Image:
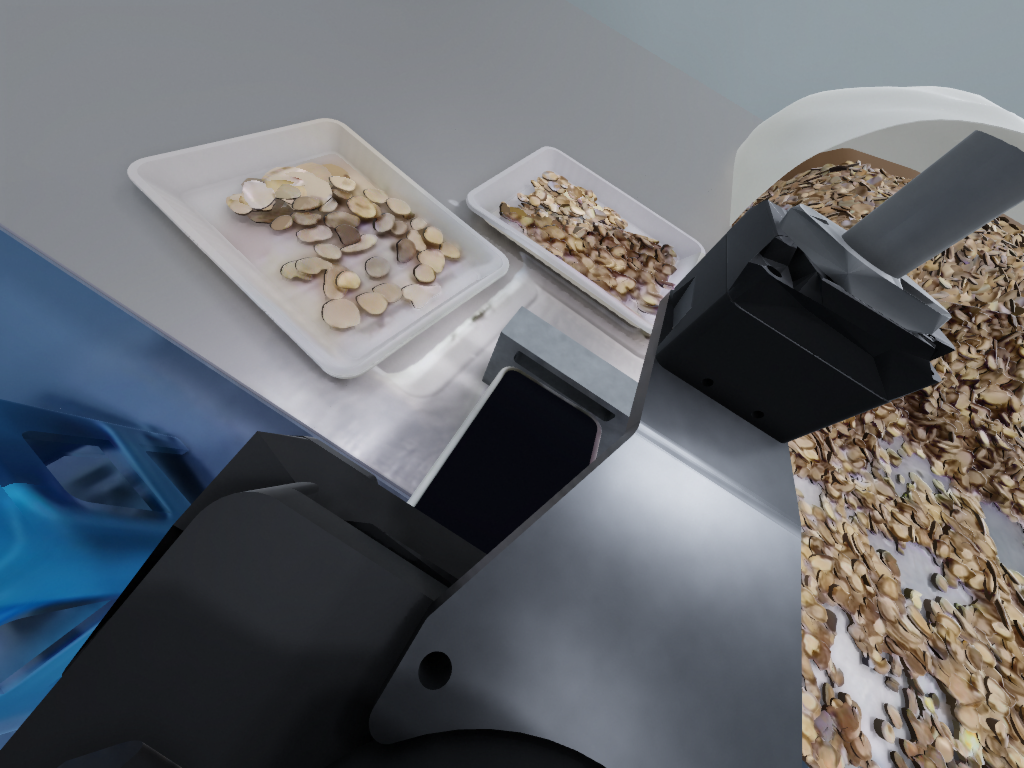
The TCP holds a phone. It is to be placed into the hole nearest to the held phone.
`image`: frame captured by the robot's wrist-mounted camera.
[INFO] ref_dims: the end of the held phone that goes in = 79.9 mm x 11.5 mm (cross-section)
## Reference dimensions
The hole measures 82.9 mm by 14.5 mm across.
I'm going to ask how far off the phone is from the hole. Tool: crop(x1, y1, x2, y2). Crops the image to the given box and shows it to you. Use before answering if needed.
crop(410, 250, 750, 590)
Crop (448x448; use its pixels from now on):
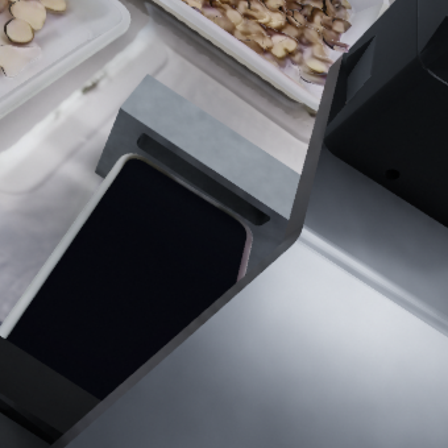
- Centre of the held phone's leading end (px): (188, 191)
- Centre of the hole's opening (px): (201, 180)
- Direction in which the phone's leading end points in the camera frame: [0.35, -0.57, 0.74]
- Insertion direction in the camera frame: [0.49, -0.71, 0.50]
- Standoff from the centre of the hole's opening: 10.8 mm
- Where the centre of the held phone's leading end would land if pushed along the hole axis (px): (196, 177)

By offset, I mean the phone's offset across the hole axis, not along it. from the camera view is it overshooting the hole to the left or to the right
to the left

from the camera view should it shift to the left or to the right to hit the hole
to the right

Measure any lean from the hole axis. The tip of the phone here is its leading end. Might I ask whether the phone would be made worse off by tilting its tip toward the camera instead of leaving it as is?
No

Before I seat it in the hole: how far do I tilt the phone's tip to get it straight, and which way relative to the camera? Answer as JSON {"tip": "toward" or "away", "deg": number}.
{"tip": "toward", "deg": 17}

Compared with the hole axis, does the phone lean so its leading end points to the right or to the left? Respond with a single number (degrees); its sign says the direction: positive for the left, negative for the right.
5

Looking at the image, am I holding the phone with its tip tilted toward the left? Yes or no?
Yes
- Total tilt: 18°
